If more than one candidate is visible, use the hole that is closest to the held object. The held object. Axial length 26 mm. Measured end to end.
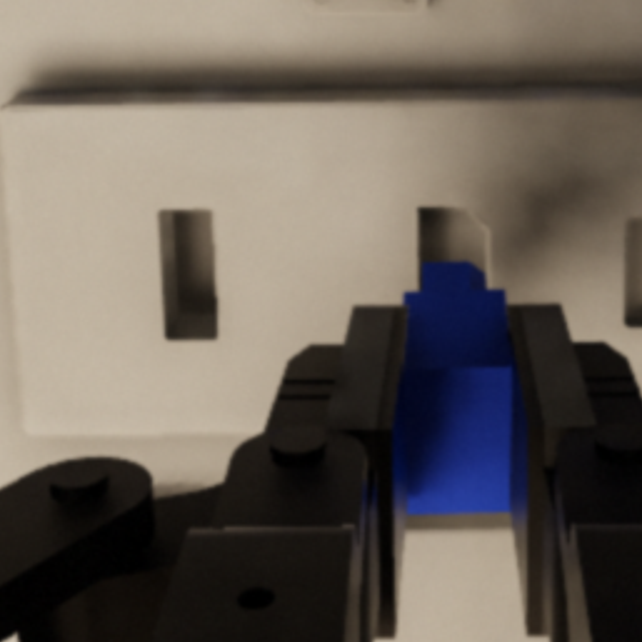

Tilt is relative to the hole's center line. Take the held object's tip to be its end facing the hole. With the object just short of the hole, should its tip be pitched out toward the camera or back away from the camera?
Back away from the camera
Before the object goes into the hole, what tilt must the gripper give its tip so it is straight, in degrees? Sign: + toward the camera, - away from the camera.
-12.6°
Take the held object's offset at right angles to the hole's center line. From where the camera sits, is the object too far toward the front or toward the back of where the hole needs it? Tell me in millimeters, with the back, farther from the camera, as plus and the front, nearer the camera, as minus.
+1.9 mm
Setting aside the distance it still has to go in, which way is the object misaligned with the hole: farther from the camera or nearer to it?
Farther
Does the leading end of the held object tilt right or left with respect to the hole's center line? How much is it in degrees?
right, 1.6°
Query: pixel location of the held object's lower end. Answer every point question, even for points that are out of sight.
(455,314)
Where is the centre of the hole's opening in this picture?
(454,270)
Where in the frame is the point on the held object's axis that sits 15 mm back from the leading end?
(456,384)
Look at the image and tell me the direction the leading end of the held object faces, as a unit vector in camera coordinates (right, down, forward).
[-0.01, -0.42, 0.91]
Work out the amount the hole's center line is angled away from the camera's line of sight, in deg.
19.7°
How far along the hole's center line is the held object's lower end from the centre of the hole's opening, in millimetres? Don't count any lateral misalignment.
12.0 mm
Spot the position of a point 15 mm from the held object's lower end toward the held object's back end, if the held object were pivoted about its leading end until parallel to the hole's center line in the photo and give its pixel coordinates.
(458,360)
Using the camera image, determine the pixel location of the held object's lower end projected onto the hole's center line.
(456,301)
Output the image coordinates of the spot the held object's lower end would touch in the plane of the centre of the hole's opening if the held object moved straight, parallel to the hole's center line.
(453,283)
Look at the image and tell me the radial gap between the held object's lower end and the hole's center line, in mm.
1.9 mm
